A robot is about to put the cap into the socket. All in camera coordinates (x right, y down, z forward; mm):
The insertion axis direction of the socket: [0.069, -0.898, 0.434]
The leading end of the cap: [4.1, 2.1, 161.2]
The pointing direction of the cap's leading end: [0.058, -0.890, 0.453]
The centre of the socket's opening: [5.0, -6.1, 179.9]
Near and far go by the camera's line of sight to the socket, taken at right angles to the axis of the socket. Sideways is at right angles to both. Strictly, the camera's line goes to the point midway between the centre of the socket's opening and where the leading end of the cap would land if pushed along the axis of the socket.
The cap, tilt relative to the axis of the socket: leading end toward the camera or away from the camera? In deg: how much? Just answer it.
1.2° away
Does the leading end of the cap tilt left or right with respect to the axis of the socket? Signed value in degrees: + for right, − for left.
-0.7
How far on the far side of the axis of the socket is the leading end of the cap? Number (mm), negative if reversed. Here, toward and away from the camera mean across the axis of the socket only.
-13.3
